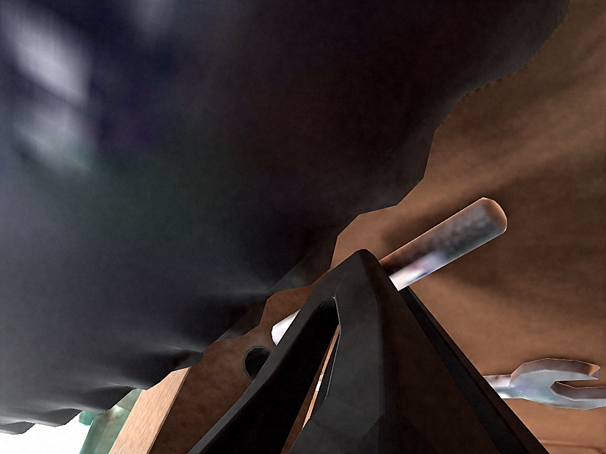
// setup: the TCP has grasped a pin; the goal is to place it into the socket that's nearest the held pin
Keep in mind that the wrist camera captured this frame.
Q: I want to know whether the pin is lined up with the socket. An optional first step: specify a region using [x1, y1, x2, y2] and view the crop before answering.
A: [220, 300, 350, 430]
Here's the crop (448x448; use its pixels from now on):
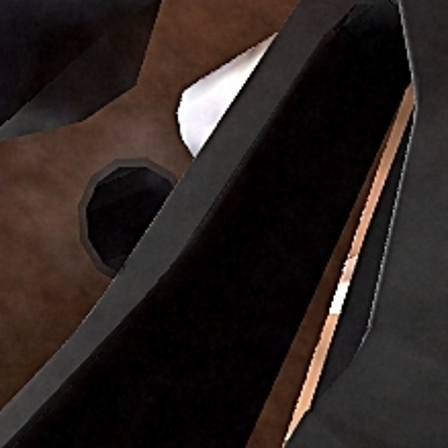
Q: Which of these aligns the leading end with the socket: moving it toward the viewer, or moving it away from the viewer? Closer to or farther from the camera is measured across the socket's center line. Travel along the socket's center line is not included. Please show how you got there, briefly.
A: Leading end at [210, 133], socket at [136, 221]
Gap along the axis ≈ 5.5 mm
Pushed straight in, it lands at [176, 147]
Its miss has a component of 62.7 px away from the viewer
Scale that way ≈ 12.09 px/mm
Offset = 62.7 / 12.09 = 5.2 mm
So: toward
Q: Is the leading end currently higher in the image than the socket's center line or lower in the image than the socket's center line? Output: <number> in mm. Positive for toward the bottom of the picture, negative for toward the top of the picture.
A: -3.9
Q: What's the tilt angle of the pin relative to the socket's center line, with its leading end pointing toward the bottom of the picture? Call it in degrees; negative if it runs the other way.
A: 5
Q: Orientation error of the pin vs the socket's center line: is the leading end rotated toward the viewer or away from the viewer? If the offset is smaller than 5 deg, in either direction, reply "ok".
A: toward
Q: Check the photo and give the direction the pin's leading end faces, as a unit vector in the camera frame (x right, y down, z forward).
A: [-0.64, 0.48, 0.61]
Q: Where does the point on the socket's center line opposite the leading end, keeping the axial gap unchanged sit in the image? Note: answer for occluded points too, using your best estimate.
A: [170, 208]
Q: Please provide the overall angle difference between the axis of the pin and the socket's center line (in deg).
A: 15 deg
